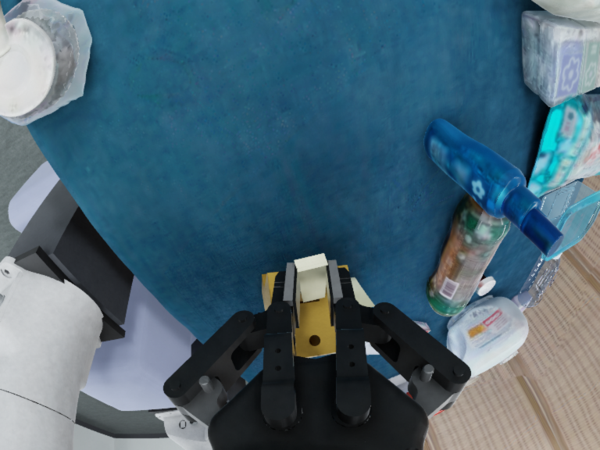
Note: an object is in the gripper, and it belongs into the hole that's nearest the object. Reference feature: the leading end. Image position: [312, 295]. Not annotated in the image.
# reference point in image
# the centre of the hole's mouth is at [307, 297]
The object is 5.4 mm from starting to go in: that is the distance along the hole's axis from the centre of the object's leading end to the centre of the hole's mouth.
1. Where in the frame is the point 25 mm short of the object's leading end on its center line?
[312, 286]
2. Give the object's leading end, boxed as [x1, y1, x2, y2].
[301, 288, 324, 302]
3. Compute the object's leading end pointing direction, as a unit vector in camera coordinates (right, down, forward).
[0.06, 0.48, 0.87]
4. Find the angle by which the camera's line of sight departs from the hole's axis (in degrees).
18°
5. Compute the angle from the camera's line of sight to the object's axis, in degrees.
15°
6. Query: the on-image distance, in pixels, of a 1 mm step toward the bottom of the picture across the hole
1.1
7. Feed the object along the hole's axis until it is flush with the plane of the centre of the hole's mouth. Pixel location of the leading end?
[311, 297]
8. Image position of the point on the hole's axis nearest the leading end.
[308, 295]
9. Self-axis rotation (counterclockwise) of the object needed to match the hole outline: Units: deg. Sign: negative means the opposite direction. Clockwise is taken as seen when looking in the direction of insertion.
-4
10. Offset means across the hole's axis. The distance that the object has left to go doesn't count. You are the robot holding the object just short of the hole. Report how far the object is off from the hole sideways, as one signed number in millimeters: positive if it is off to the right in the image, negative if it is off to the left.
+4 mm
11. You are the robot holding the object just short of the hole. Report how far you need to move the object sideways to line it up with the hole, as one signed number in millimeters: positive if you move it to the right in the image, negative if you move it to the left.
-4 mm
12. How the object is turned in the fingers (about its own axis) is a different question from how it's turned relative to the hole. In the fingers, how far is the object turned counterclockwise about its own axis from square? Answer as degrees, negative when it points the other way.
11
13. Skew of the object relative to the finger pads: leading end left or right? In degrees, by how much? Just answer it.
Left, 1°
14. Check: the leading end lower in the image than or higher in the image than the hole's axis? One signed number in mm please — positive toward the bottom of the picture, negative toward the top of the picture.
0
